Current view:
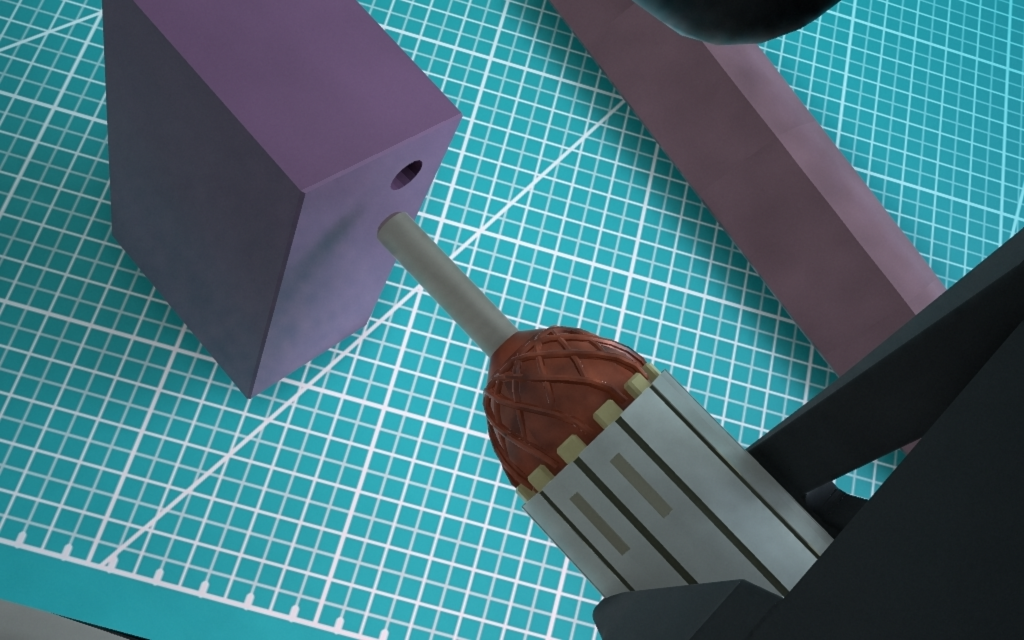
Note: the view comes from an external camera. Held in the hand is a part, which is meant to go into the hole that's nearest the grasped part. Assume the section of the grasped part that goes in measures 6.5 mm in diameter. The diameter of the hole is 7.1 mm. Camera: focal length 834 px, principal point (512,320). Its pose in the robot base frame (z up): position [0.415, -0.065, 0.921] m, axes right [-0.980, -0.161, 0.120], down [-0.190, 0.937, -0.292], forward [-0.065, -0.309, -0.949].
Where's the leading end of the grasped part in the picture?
(388,222)
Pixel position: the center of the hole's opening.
(406,175)
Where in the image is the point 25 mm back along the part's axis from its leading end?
(490,329)
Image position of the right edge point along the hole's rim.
(422,161)
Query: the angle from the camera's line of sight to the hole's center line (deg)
69.8
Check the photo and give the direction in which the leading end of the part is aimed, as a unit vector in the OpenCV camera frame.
[-0.68, -0.71, 0.15]
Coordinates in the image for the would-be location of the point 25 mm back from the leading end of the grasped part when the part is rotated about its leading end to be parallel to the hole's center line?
(487,332)
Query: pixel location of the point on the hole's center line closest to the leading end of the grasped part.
(428,199)
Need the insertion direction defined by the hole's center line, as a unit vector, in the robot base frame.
[0.78, -0.63, 0.00]
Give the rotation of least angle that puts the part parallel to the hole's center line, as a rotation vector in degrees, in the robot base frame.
[-1, -1, -2]
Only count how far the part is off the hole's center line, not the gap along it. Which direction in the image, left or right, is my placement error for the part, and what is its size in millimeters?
Left, 7.7 mm
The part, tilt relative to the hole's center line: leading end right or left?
Left
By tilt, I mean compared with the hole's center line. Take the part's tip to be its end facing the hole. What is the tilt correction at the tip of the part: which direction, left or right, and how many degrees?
Right, 1.7°
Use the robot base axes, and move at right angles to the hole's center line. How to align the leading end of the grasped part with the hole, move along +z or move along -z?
-z
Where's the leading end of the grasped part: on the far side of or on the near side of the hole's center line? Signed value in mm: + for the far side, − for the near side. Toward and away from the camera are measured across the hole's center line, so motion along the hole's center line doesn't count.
-4.8
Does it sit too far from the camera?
No.
